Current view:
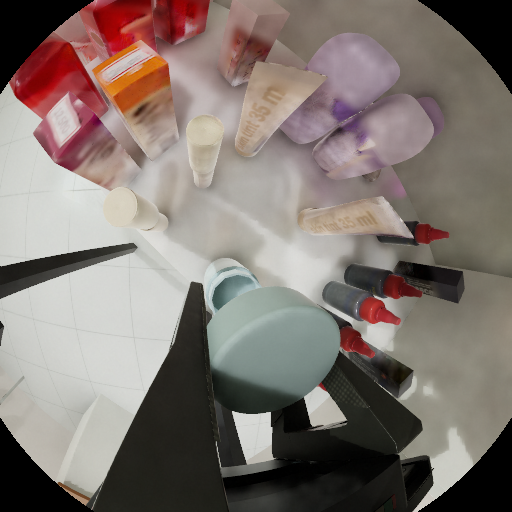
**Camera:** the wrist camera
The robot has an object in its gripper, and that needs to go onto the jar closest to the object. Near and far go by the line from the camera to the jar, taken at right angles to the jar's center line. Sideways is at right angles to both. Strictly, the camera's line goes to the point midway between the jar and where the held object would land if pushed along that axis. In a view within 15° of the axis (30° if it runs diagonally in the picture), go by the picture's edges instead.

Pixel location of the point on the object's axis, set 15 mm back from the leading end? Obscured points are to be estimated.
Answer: (281, 370)

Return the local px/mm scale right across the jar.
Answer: 1.5

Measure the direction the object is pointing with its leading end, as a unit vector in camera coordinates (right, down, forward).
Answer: [-0.34, -0.24, 0.91]

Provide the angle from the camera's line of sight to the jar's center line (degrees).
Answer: 20.6 deg

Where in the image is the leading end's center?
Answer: (262, 341)

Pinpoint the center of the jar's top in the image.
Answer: (237, 300)

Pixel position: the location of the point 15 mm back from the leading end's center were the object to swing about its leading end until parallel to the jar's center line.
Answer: (278, 365)

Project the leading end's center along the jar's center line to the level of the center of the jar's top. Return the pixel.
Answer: (231, 290)

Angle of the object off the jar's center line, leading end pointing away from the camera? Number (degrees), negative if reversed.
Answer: -9.2

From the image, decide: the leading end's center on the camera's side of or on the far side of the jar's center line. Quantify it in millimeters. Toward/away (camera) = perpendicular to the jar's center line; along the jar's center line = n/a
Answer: camera's side, 7.5 mm
